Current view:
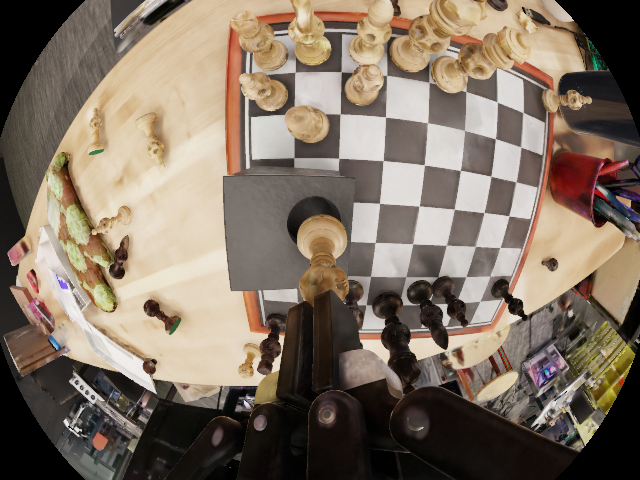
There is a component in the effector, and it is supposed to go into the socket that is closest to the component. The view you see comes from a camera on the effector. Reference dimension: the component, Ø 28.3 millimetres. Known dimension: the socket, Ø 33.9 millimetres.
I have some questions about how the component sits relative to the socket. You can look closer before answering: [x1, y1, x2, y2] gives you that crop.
[260, 170, 410, 320]
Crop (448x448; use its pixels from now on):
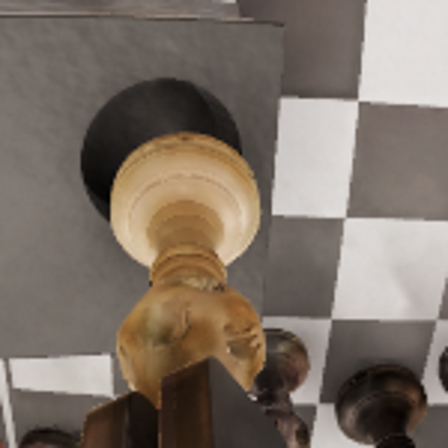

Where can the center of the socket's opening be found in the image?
(163, 160)

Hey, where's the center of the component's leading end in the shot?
(184, 196)

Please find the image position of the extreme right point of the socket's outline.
(242, 156)

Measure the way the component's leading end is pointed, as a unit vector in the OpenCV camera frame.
[0.00, -0.52, 0.86]

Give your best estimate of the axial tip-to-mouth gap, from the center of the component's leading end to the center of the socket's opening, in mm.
9.1 mm

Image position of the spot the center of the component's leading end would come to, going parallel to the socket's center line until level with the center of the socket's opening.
(174, 184)

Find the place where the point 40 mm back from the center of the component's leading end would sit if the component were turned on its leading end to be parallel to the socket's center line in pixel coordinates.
(251, 273)

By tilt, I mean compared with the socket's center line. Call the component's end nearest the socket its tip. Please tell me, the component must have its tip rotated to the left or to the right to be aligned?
To the left.

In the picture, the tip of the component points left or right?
right

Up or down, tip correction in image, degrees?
Down 14°

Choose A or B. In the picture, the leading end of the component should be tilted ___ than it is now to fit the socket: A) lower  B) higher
A

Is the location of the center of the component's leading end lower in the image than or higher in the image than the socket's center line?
Lower

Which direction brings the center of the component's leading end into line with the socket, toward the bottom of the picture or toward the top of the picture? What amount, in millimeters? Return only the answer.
Up, 5.2 mm

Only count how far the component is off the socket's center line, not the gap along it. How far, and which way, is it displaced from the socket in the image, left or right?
2.4 mm right

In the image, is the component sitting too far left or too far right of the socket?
Right

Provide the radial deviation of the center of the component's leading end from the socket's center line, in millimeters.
5.7 mm
